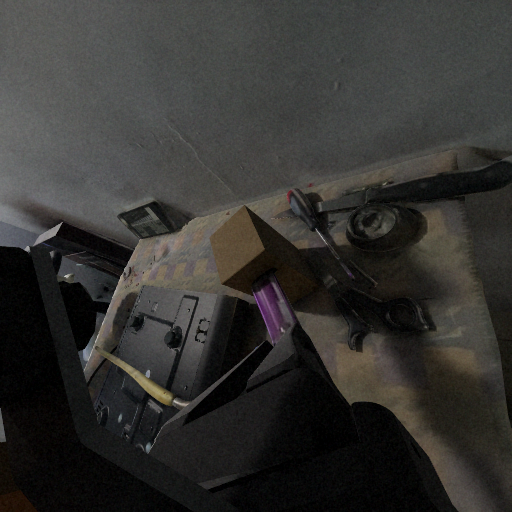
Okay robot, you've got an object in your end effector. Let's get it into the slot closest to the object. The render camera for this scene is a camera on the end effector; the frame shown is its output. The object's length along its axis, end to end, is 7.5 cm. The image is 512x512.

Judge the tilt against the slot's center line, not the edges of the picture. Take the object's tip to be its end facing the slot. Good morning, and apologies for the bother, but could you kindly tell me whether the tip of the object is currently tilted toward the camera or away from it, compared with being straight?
Toward

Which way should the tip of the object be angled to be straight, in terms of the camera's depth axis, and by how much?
Away from the camera, 5°

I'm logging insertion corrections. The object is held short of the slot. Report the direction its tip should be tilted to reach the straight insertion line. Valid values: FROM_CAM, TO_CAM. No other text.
FROM_CAM

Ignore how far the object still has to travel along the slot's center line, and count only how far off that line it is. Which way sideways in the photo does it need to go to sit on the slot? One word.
right

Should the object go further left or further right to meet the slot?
right

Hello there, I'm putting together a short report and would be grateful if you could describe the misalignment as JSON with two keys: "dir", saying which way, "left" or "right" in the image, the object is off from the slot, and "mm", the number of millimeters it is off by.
{"dir": "left", "mm": 2.4}
